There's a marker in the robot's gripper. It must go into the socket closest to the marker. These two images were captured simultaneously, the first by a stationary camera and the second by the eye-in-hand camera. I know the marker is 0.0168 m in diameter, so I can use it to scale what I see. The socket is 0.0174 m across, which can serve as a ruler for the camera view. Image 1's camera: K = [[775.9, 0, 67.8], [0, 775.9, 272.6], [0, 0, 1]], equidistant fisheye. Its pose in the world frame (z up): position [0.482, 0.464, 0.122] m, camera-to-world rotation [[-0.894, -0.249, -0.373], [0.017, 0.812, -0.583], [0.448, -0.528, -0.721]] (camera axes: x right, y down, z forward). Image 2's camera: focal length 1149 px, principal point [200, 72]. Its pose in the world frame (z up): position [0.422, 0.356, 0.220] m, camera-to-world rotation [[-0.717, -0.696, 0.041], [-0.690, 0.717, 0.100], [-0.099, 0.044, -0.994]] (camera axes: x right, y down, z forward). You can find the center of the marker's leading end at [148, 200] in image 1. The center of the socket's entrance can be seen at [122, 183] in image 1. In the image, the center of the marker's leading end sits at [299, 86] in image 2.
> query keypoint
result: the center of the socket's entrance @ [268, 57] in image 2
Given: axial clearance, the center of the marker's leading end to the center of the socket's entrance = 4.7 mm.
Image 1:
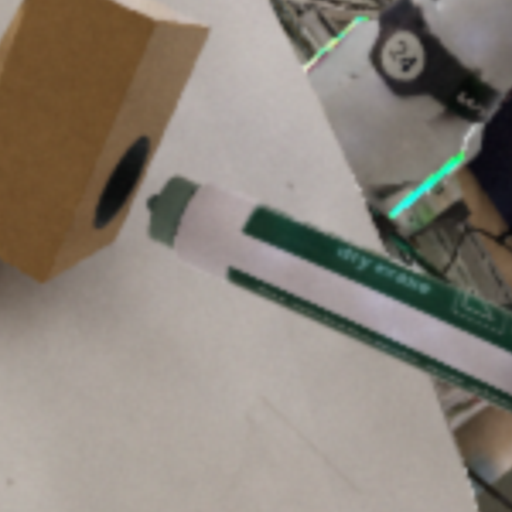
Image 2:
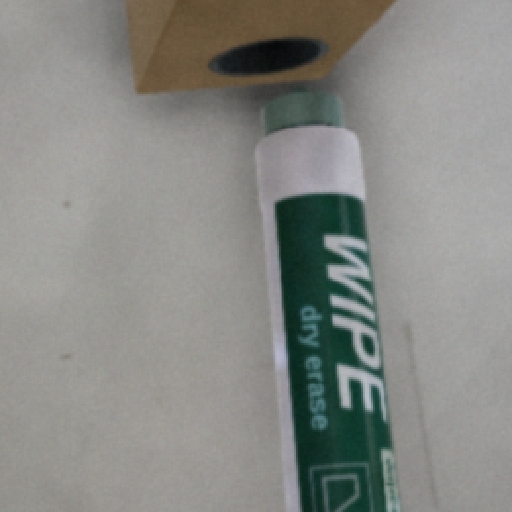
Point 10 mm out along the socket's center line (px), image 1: [168, 208]
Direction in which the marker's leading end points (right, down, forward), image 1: [-0.83, -0.39, 0.40]
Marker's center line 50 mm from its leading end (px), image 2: [331, 394]
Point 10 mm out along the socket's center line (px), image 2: [277, 116]
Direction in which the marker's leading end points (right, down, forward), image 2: [-0.06, -0.91, 0.42]
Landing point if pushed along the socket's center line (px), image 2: [295, 59]
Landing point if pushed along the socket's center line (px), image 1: [127, 189]
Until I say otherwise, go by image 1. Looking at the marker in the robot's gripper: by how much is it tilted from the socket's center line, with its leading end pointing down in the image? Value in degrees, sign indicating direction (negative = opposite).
+6.0
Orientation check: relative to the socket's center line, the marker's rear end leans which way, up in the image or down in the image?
Up
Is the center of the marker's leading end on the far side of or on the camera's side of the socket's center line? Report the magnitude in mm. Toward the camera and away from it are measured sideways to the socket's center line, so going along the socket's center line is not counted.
Far side, 6 mm
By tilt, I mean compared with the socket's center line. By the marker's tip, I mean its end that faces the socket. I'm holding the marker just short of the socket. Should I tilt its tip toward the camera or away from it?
Toward the camera.
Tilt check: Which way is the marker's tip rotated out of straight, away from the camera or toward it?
The tip is rotated 8.1° away from the camera.
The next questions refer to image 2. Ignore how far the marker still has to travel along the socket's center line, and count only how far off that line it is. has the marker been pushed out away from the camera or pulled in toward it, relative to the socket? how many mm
pushed out away from the camera, 4 mm
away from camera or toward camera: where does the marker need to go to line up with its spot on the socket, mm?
toward camera, 4 mm
